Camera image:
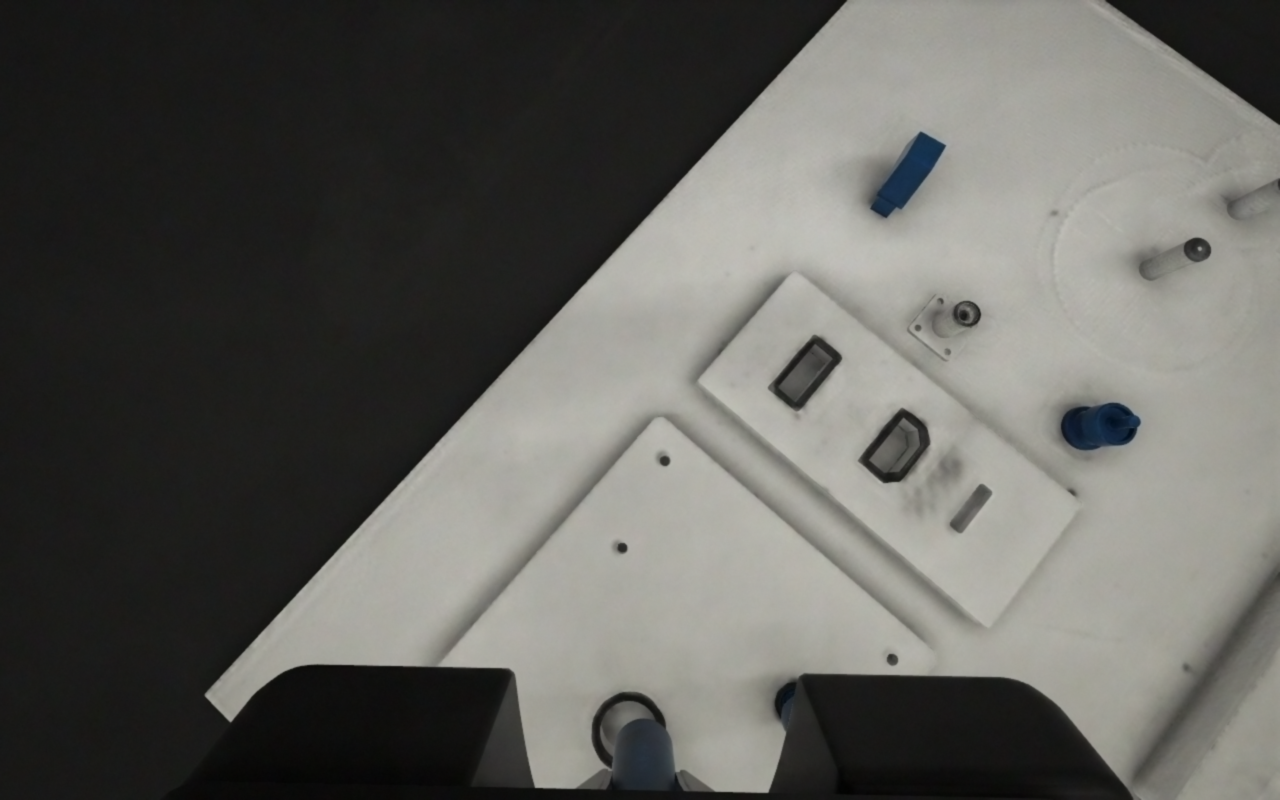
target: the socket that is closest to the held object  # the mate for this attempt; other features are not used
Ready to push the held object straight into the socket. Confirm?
Not yet. Move the held object 0.41 cm left and 0.08 cm away from the camera. Then guide it straight in.
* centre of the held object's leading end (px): (643, 748)
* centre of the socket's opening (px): (628, 731)
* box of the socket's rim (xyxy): [599, 701, 657, 762]
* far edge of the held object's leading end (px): (643, 780)
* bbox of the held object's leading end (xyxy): [614, 717, 672, 780]
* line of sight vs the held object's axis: 22°
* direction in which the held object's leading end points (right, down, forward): [0.00, 0.13, 0.99]
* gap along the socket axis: 1.39 cm
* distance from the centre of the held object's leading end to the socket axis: 0.42 cm
